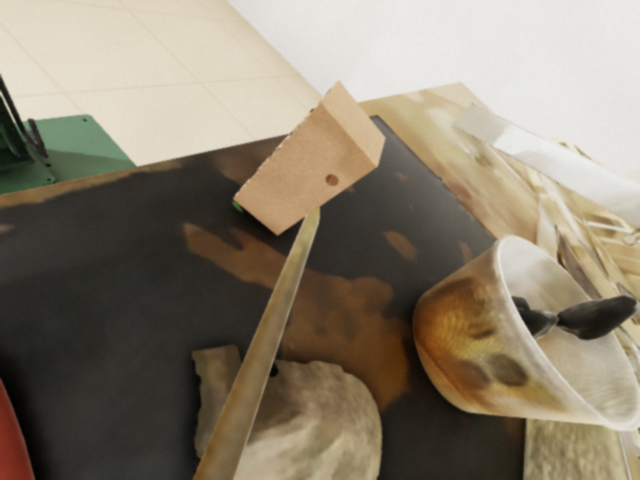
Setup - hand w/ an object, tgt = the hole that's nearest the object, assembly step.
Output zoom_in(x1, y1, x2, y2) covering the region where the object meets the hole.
zoom_in(250, 120, 390, 260)
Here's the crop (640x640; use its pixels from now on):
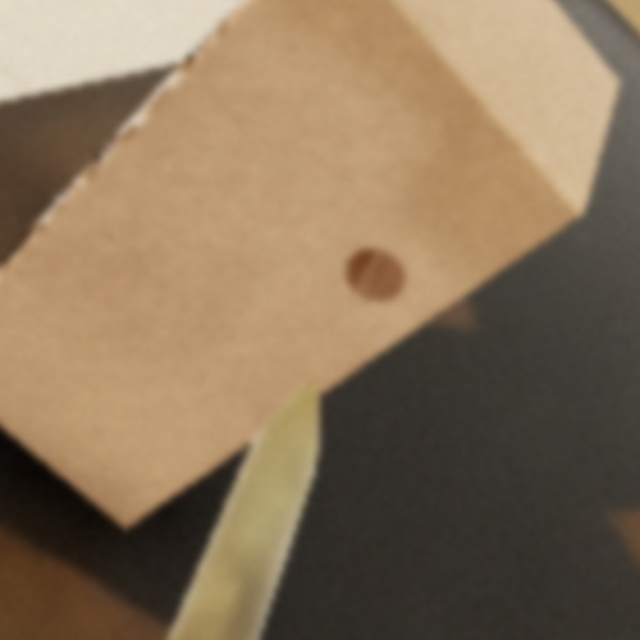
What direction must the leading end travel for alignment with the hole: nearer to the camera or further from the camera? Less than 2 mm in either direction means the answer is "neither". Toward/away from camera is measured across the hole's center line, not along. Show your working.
Leading end at (307, 392), hole at (375, 275)
Gap along the axis ≈ 30.2 mm
Pushed straight in, it lands at (385, 231)
Its miss has a component of 44.7 px nearer to the camera
Scale that way ≈ 7.32 px/mm
Offset = 44.7 / 7.32 = 6.1 mm
=> Further
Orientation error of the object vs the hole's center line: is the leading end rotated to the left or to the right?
Left
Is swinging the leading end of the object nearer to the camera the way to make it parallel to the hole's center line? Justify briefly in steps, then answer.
Leading end at (307, 392)
30 mm back along its center line: (242, 571)
If it were straight, that would be at (198, 619)
The difference has a component of 53.8 px nearer to the camera
At about 7.77 px/mm, that's 53.8 / 7.77 = 6.9 mm
Its back end leans asin(6.9 / 30) = 13° that way, so its leading end points further from the camera
=> Yes
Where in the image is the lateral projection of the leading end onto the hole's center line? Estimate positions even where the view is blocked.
(298, 438)
